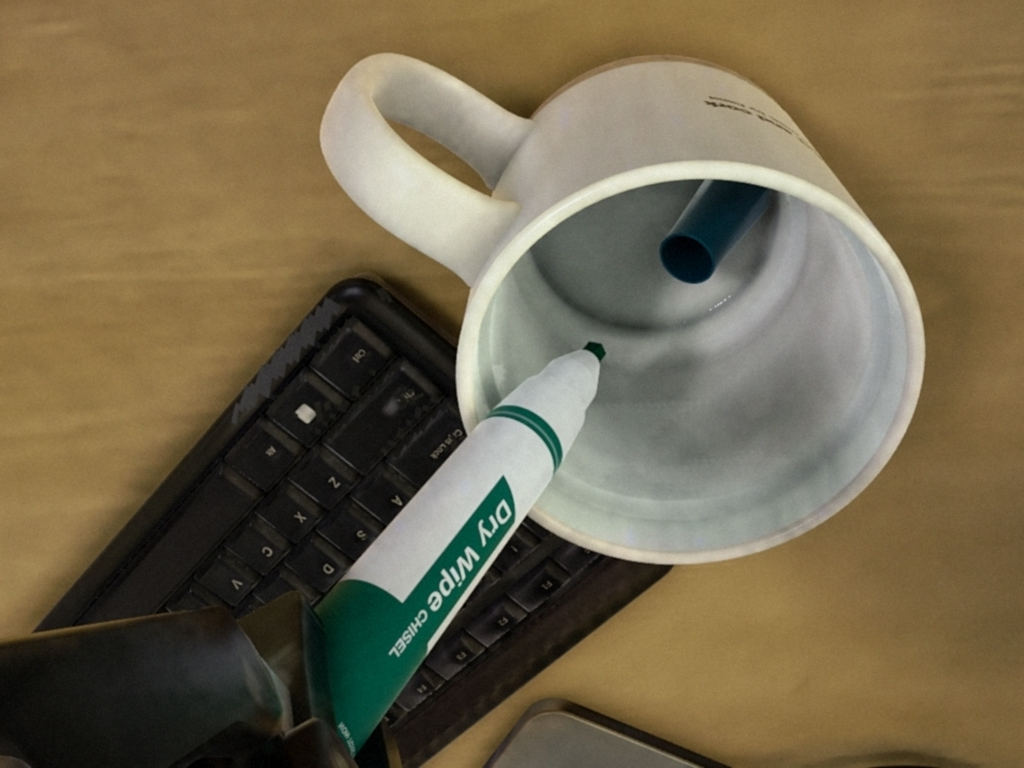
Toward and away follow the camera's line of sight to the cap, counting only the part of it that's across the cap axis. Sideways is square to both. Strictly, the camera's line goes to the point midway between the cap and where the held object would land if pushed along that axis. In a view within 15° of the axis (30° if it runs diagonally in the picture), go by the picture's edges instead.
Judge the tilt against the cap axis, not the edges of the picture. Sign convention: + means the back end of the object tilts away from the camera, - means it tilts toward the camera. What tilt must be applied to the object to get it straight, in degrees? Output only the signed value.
+8

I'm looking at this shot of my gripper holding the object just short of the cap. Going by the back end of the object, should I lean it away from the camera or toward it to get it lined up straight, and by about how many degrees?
Away from the camera, 8°

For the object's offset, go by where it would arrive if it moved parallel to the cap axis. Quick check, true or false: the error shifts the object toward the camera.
False

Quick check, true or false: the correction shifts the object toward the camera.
True

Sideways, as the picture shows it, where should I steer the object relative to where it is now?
Further right
